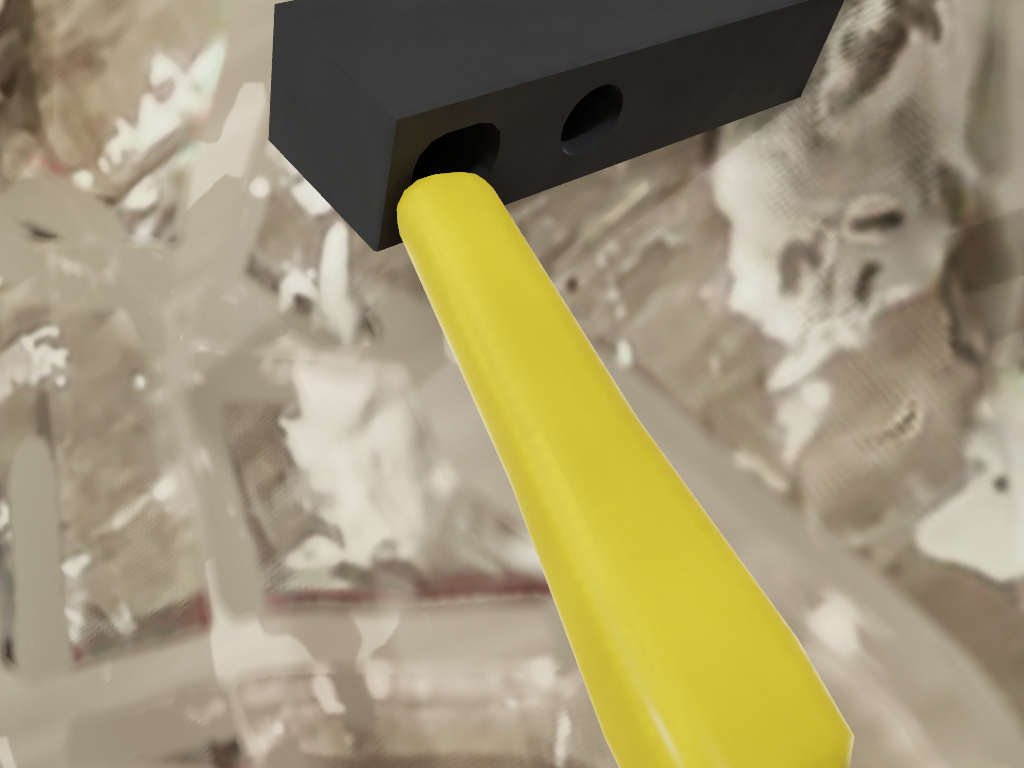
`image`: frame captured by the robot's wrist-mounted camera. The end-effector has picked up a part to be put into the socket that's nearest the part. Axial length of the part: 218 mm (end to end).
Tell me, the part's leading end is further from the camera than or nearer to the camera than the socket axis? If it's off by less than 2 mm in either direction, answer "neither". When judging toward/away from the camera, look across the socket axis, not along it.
neither

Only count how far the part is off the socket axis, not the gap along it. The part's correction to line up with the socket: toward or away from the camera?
Away

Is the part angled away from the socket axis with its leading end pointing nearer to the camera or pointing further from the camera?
Further

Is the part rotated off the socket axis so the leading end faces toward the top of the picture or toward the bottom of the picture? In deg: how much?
13° up

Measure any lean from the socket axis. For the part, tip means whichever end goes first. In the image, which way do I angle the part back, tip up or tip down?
Tip down

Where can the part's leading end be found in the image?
[441, 202]

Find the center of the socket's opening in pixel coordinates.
[456, 165]

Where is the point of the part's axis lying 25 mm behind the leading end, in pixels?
[503, 320]

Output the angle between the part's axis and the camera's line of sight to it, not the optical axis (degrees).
45

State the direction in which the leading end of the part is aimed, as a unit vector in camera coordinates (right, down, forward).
[-0.37, -0.74, 0.57]

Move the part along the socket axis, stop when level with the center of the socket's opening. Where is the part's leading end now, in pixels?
[428, 189]

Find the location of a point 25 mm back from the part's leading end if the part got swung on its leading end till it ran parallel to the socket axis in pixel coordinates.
[549, 307]

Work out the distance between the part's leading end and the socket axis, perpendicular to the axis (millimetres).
5.5
